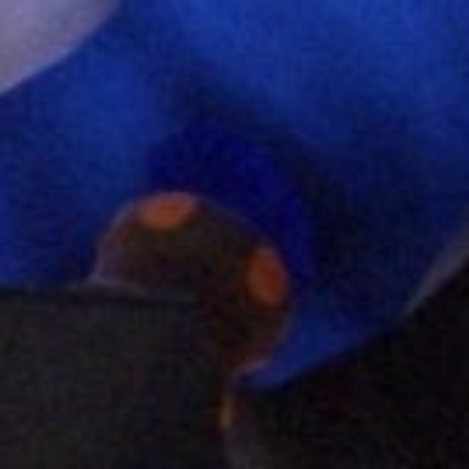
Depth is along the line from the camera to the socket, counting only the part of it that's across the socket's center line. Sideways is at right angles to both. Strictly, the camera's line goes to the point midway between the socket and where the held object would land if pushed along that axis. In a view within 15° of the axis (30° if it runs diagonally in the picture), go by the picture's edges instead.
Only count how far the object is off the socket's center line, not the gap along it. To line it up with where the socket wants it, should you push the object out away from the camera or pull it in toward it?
Push out

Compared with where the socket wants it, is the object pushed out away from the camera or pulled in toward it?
Pulled in

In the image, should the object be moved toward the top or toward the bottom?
Top

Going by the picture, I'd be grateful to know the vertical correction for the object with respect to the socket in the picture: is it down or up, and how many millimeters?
Up, 2.6 mm

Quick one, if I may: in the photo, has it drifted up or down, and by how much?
Down, 2.6 mm

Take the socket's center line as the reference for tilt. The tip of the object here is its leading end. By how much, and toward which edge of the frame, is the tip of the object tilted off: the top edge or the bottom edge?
13° toward the top edge
